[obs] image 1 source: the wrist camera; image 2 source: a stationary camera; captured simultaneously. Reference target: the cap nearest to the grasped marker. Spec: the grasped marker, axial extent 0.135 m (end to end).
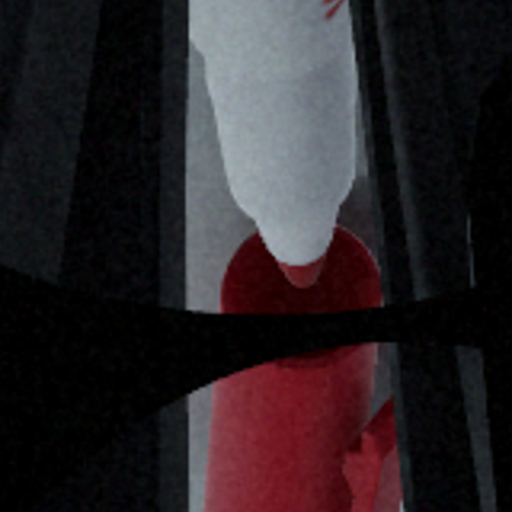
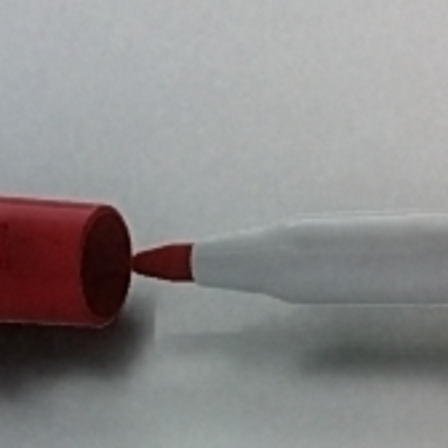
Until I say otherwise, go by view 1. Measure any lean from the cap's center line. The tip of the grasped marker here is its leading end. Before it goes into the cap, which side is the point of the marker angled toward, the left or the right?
It's angled toward the right.
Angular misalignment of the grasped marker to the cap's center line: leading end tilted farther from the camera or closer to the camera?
Farther
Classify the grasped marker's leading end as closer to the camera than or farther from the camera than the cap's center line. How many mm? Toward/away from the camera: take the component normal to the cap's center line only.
0.4 mm closer
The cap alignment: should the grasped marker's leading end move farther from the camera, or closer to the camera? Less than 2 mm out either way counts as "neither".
neither
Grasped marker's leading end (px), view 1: (303, 278)
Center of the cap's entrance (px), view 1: (302, 291)
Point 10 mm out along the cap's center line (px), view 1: (308, 217)
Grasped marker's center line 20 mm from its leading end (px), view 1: (287, 131)
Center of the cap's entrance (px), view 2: (105, 265)
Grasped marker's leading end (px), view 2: (131, 263)
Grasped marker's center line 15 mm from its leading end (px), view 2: (289, 260)
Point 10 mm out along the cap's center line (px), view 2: (207, 272)
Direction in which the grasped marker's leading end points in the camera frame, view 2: [-0.92, 0.02, 0.40]
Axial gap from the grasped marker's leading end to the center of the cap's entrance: 2.6 mm
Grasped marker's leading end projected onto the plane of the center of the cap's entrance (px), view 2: (104, 262)
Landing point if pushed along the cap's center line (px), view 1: (302, 296)
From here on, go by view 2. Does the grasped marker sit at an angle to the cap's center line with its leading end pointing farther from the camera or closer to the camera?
Closer
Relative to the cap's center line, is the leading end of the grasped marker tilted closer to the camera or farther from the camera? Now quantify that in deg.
3 deg closer
